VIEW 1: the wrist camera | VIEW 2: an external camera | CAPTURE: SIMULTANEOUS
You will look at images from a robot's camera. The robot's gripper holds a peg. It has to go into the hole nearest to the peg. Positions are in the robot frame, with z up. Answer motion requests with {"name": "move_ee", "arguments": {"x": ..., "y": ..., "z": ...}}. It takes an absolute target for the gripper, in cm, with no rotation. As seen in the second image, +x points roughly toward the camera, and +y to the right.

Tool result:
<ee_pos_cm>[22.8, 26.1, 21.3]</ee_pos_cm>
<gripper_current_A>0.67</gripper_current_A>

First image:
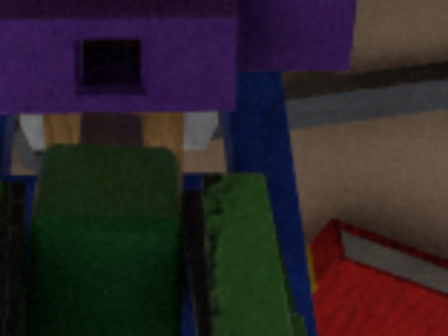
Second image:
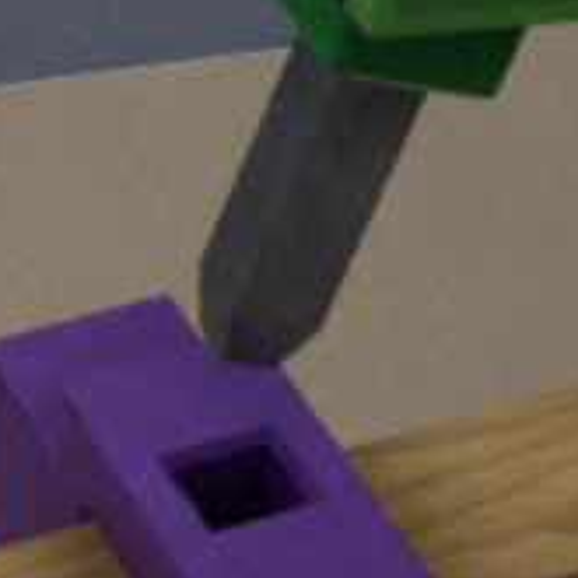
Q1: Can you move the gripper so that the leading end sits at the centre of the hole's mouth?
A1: {"name": "move_ee", "arguments": {"x": 22.8, "y": 26.1, "z": 20.0}}
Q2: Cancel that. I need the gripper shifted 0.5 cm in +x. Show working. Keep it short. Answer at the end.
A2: Now at [22.8, 26.1, 21.3]
Move by [0.5, 0.0, 0.0]
x: 22.8 + 0.5 = 23.3
y: 26.1 + 0.0 = 26.1
z: 21.3 + 0.0 = 21.3
So: {"name": "move_ee", "arguments": {"x": 23.3, "y": 26.1, "z": 21.3}}
